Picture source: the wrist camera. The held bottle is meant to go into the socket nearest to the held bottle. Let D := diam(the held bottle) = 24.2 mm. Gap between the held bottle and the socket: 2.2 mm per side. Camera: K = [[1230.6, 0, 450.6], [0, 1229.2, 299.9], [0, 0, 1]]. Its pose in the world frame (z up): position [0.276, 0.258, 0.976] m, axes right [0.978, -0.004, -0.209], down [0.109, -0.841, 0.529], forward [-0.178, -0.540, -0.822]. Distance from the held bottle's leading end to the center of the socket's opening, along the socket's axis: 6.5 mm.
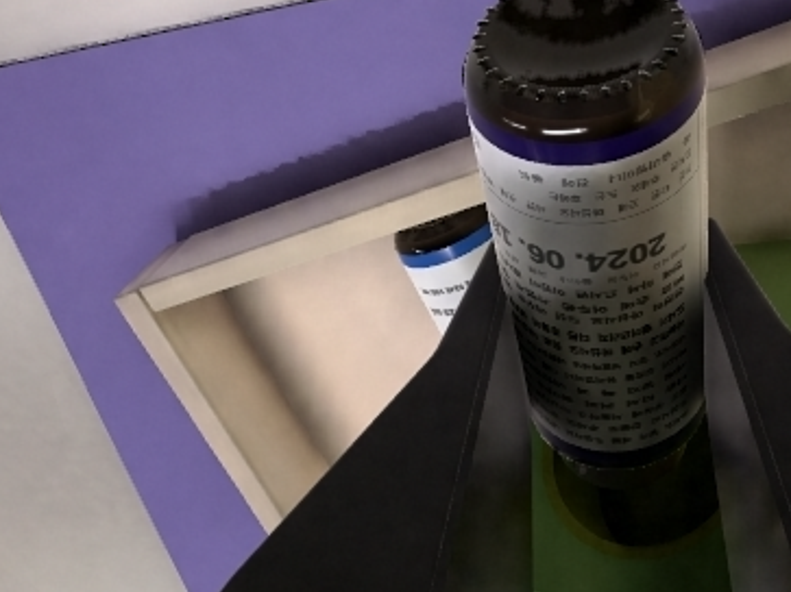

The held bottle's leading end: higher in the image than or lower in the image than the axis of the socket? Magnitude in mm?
Higher, 0.4 mm
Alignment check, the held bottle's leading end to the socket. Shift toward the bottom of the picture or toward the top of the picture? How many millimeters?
Down, 0.4 mm
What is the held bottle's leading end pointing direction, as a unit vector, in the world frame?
[0.10, -0.94, -0.31]
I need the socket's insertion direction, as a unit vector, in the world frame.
[0.36, -0.75, -0.55]
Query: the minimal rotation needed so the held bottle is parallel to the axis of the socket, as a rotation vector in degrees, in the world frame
[17, -4, 16]
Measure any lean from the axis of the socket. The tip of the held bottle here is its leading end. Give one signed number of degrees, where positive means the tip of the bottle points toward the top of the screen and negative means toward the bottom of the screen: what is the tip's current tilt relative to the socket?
-15
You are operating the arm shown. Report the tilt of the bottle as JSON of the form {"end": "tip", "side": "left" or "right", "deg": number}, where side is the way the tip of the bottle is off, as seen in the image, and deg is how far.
{"end": "tip", "side": "left", "deg": 18}
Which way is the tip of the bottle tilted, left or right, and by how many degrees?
Left, 18 degrees
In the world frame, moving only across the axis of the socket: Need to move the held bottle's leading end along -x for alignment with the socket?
No
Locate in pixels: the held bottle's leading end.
(621, 433)
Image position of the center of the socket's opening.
(644, 447)
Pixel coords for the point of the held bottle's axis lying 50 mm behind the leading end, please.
(593, 177)
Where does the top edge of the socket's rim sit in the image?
(637, 356)
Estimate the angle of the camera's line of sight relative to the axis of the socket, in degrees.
26°
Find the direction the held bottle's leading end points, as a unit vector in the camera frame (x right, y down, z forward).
[0.16, 0.64, 0.75]
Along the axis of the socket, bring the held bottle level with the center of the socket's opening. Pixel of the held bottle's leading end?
(637, 446)
